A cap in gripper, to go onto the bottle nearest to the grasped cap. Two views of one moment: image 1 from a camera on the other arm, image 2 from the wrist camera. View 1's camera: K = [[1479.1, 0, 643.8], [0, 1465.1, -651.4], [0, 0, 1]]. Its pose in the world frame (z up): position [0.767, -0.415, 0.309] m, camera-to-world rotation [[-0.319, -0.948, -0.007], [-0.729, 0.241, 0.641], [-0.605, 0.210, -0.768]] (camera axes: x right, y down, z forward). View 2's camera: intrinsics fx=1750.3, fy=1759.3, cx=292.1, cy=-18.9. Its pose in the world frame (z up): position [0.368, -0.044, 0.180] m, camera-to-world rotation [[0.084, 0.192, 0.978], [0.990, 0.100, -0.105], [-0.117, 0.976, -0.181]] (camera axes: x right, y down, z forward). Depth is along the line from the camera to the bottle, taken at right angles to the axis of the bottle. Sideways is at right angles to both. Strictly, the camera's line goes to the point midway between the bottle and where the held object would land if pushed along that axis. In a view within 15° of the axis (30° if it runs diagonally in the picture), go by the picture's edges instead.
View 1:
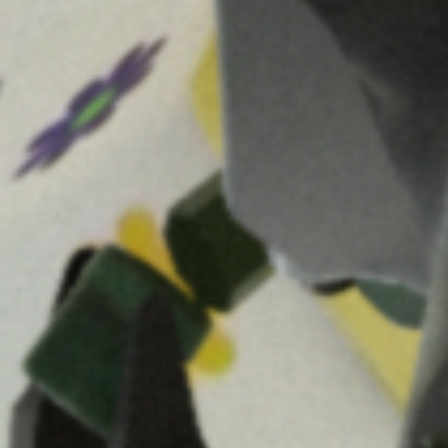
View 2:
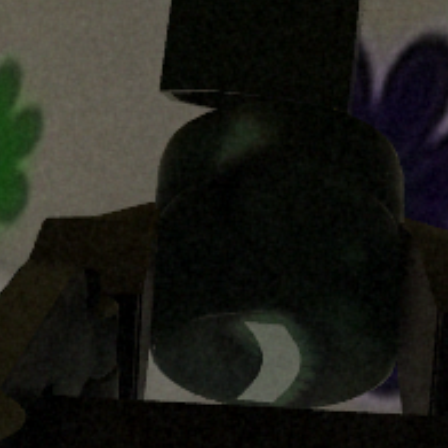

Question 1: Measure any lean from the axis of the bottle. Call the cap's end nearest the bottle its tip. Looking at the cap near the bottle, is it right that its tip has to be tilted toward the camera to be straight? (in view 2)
Yes
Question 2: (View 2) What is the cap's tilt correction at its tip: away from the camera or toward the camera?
The tip needs 26° toward the camera.
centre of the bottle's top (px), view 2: [257, 106]
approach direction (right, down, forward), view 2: [0.12, -0.98, 0.18]
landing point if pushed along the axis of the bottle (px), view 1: [187, 258]
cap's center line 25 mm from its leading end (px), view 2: [274, 336]
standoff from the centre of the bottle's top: 6.6 mm
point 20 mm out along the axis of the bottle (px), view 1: [120, 323]
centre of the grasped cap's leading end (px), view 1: [163, 278]
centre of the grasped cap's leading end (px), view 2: [281, 159]
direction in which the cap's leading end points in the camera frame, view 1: [0.48, -0.63, 0.61]
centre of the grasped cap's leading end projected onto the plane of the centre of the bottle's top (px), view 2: [287, 109]
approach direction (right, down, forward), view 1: [0.61, -0.21, 0.77]
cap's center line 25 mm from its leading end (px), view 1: [85, 393]
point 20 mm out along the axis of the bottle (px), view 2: [238, 259]
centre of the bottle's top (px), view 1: [196, 261]
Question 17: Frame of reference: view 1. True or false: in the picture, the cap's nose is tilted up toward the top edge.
True
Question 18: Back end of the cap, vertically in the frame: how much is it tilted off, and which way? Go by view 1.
20°, down
